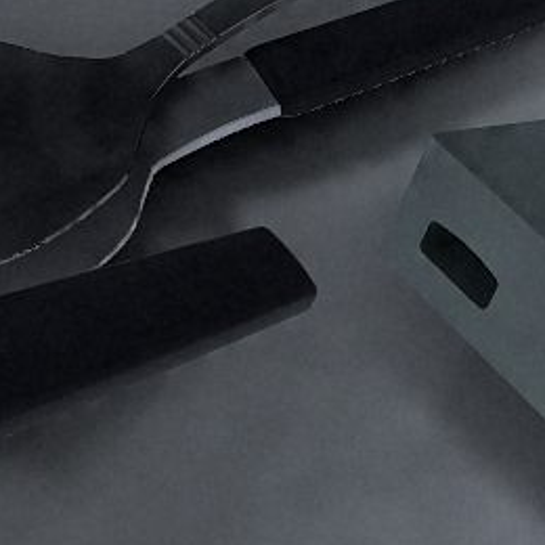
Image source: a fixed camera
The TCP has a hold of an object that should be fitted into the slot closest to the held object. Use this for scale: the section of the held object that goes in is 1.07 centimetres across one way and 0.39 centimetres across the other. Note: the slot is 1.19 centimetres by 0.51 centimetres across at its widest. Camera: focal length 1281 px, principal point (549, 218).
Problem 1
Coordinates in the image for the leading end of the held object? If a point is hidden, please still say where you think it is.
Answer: (295, 263)
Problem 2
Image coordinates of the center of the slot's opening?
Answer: (459, 263)
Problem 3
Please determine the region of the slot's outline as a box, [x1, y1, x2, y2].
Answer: [420, 222, 497, 308]
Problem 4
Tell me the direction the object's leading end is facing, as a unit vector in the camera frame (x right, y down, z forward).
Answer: [0.68, -0.25, 0.69]
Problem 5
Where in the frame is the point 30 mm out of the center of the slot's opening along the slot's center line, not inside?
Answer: (255, 314)
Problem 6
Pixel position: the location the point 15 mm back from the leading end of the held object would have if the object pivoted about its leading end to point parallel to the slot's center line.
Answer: (167, 291)
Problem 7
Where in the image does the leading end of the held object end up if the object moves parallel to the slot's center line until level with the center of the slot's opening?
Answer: (465, 226)
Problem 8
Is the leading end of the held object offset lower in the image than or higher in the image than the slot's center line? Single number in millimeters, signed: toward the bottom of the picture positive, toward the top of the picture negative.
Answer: -4.0
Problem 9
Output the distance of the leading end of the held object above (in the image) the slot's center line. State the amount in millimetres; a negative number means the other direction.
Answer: +4.0
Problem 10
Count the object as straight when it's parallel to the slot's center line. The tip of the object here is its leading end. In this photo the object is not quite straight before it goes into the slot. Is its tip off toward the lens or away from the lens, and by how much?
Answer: Toward the lens, 8°
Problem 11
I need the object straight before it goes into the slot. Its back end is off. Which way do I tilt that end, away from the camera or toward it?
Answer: Toward the camera.
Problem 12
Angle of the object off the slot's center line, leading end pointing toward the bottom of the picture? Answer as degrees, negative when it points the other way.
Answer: -5
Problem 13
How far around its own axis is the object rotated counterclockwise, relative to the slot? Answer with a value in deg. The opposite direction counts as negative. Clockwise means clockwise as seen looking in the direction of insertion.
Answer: -5
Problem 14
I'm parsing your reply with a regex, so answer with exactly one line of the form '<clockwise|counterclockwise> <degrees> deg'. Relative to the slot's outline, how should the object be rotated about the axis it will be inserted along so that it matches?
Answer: counterclockwise 5 deg
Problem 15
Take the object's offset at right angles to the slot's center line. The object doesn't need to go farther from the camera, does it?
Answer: Yes, it does.
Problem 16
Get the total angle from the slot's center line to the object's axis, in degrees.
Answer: 9°
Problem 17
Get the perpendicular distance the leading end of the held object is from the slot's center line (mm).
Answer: 4.6 mm
